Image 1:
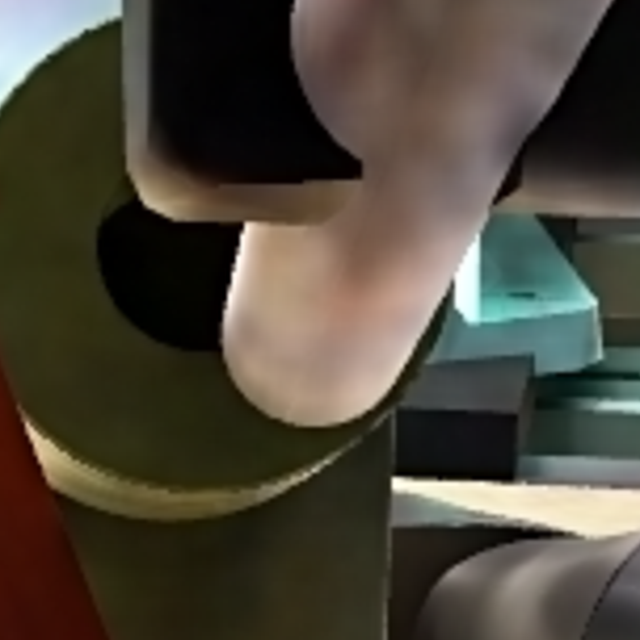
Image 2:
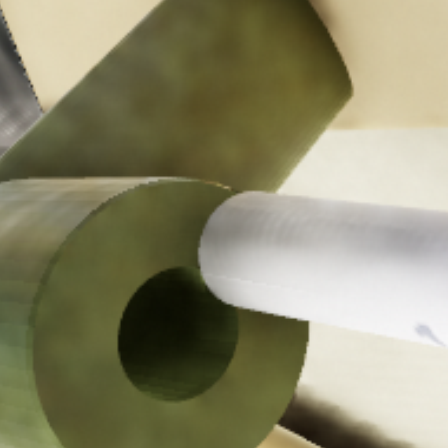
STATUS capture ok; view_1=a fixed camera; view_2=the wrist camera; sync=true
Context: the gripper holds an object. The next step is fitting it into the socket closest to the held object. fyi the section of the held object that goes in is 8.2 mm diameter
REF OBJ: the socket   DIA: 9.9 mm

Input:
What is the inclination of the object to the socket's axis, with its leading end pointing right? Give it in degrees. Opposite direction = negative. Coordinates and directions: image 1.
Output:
+2

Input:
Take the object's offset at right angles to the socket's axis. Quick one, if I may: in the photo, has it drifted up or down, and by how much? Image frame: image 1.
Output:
Down, 4.9 mm

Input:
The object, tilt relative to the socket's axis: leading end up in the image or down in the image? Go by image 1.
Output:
down

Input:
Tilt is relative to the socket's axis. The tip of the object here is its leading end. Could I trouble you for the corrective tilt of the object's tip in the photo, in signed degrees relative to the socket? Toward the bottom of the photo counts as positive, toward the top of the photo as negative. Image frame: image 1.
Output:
-2°

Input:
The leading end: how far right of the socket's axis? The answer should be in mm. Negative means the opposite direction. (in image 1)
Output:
+4.3

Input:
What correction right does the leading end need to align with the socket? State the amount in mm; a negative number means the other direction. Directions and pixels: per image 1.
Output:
-4.3
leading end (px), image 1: [314, 336]
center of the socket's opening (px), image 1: [204, 245]
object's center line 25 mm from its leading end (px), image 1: [340, 269]
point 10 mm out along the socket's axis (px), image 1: [219, 223]
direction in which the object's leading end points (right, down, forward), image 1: [0.12, 0.05, 0.99]
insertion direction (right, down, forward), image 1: [0.08, 0.03, 1.00]
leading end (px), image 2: [246, 248]
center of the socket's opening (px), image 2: [180, 333]
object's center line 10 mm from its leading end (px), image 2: [324, 259]
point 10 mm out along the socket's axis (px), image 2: [250, 343]
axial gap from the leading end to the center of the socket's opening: 7.6 mm
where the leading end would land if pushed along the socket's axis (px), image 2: [193, 245]
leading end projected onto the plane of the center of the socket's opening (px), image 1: [299, 350]

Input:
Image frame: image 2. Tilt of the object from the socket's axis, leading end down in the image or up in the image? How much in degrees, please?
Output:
3° up

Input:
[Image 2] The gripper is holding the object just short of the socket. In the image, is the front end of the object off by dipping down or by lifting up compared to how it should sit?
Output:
up
